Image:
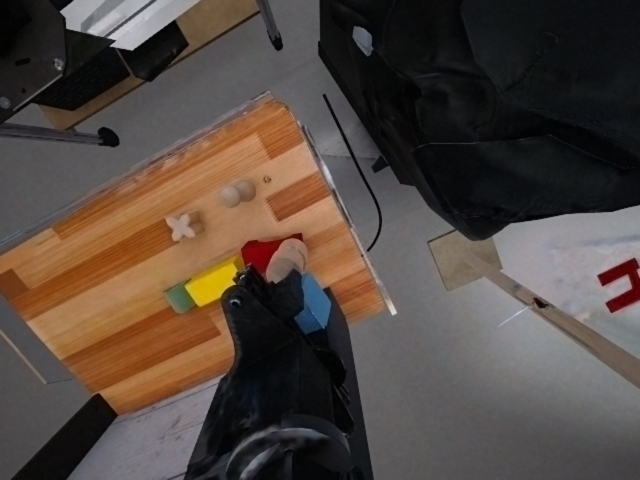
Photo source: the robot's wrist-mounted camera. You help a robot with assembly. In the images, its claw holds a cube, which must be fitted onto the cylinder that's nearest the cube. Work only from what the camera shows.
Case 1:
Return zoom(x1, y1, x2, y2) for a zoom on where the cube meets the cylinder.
zoom(230, 180, 380, 330)
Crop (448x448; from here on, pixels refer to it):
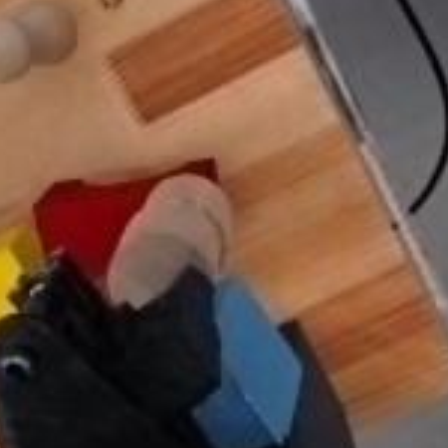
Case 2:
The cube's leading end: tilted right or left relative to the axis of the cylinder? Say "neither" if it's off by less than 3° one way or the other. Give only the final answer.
Right
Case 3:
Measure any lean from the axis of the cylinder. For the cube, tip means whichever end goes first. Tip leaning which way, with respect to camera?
Toward the camera.
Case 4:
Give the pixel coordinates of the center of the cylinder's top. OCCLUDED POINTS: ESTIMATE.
(160, 282)
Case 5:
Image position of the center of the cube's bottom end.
(220, 340)
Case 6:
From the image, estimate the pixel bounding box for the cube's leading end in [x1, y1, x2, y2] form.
[137, 269, 303, 406]
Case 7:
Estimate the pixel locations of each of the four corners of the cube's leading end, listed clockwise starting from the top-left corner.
(137, 316), (235, 269), (303, 365), (205, 406)
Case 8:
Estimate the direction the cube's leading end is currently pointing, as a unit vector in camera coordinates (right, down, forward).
[0.16, -0.41, 0.90]
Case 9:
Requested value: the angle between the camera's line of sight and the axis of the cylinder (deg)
23
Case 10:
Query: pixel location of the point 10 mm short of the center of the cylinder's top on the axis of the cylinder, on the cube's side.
(155, 297)
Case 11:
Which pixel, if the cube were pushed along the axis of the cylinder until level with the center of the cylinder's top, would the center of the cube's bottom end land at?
(225, 300)
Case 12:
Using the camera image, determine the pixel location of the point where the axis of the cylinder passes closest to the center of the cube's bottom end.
(147, 321)
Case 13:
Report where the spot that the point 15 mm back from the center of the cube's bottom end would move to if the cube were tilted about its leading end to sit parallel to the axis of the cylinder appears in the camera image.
(215, 370)
